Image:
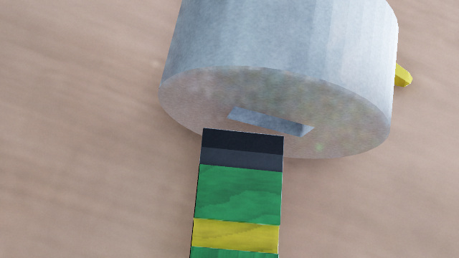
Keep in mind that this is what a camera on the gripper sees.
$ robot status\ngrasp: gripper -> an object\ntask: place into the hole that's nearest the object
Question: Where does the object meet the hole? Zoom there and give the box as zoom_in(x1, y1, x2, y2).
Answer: zoom_in(120, 18, 360, 258)
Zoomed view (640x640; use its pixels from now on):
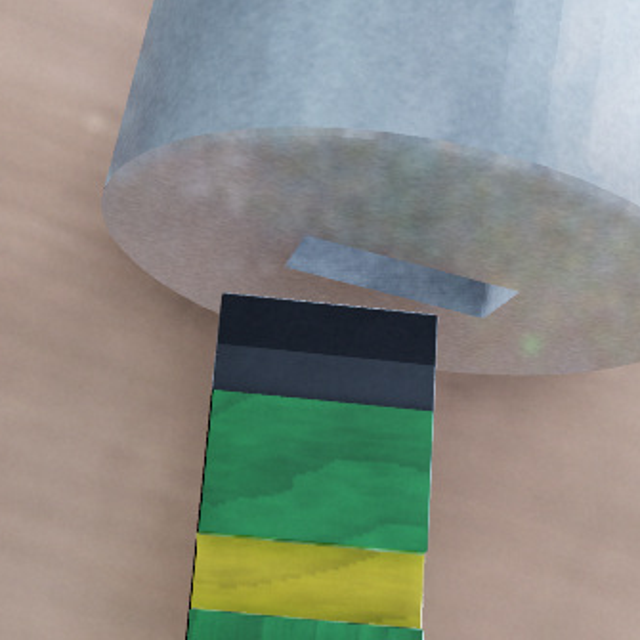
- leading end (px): [325, 317]
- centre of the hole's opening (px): [399, 278]
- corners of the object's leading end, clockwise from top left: [221, 291], [438, 313], [421, 340], [219, 320]
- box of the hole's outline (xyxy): [284, 235, 519, 318]
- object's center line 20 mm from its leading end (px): [314, 465]
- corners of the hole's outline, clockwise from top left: [305, 235], [519, 291], [483, 318], [284, 266]
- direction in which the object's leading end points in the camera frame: [0.08, -0.94, 0.33]
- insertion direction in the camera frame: [0.19, -0.93, 0.32]
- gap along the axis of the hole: 7.1 mm
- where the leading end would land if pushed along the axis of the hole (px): [335, 267]
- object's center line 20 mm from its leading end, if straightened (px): [297, 463]
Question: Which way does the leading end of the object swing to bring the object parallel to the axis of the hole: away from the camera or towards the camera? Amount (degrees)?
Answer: 0°
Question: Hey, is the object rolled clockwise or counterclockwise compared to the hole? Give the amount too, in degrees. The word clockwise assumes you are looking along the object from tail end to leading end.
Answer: 8° counterclockwise
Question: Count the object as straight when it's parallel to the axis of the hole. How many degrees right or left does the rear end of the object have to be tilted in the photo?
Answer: 6° left.
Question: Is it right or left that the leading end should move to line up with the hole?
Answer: right
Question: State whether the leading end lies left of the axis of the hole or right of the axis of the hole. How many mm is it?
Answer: 8.7 mm left
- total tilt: 6°
